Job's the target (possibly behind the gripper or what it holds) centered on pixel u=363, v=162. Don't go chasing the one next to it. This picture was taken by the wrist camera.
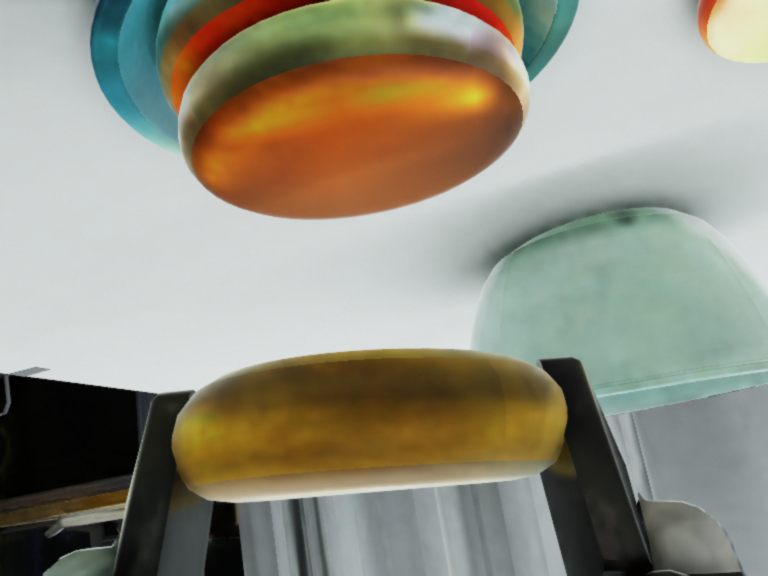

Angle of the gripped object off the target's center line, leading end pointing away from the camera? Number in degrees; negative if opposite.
1
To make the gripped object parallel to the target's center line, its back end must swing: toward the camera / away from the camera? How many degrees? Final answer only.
1° away
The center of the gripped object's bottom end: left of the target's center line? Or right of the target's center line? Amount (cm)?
0.55 cm left
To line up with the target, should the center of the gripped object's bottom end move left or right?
right
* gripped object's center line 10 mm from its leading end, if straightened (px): [378, 434]
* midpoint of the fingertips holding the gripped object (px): [370, 388]
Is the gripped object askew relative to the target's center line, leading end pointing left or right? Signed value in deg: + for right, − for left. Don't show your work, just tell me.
5
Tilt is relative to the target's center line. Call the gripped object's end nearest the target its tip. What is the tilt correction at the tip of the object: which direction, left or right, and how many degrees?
Left, 5°
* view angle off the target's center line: 63°
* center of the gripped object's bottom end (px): [368, 376]
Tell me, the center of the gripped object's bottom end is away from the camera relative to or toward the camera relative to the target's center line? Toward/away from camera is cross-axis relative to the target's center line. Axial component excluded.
toward
